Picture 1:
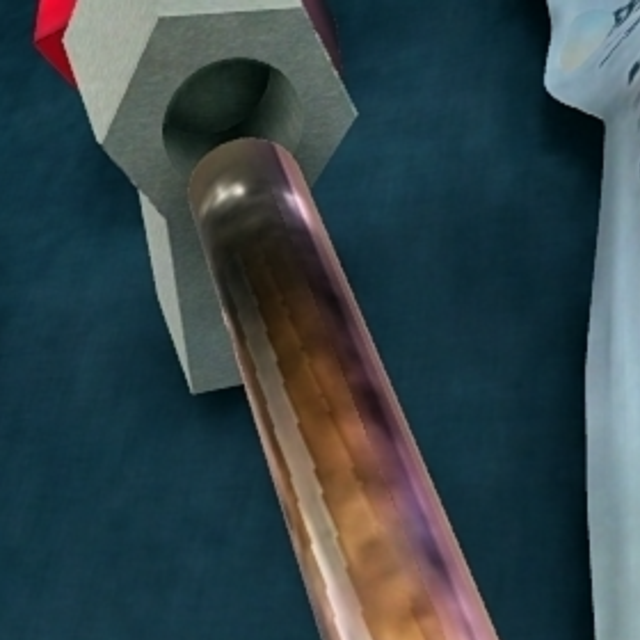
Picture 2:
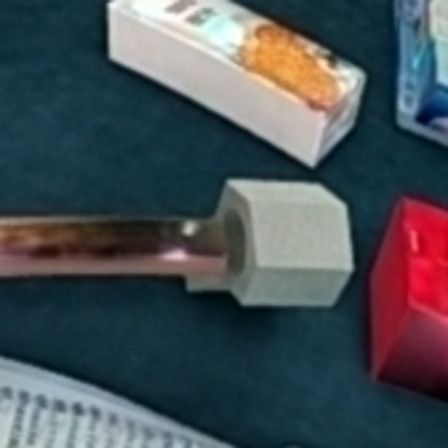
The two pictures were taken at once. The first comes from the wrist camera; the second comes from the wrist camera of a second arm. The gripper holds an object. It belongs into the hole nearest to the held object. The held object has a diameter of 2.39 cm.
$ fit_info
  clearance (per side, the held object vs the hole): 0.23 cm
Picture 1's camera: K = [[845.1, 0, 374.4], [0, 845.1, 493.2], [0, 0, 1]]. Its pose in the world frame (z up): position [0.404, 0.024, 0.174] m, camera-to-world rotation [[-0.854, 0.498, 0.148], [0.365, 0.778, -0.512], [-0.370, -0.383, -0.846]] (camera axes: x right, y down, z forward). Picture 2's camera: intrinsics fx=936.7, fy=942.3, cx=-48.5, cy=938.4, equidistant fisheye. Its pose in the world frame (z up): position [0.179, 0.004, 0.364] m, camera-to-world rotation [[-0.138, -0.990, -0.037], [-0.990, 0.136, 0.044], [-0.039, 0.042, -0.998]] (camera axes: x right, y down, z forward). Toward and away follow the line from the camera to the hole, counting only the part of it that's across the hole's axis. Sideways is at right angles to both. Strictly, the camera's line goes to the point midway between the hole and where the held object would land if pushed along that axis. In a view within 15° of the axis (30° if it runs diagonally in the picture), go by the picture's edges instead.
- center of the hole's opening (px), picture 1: [234, 129]
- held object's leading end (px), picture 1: [244, 186]
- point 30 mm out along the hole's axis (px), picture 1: [281, 223]
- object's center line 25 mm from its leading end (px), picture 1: [273, 267]
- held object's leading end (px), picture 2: [220, 248]
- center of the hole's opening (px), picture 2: [234, 241]
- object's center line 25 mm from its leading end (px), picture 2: [159, 245]
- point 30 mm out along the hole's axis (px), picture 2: [159, 242]
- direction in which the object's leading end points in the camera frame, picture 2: [1.00, -0.07, -0.03]
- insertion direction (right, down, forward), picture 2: [0.99, -0.14, -0.04]
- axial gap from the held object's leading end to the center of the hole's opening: 2 mm
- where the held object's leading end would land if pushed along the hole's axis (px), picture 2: [225, 248]
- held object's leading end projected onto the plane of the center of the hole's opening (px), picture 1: [241, 180]
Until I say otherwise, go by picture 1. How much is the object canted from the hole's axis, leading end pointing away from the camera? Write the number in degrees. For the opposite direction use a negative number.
0
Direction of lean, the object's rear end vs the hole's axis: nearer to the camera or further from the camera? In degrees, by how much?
0°
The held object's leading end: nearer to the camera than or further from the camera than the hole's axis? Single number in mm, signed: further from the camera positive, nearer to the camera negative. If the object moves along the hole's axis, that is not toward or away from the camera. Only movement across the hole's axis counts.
11
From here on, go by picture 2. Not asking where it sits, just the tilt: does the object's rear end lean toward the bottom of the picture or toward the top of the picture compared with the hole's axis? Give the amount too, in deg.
3° up
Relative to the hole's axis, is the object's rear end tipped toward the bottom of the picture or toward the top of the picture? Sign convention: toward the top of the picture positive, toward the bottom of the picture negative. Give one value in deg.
3
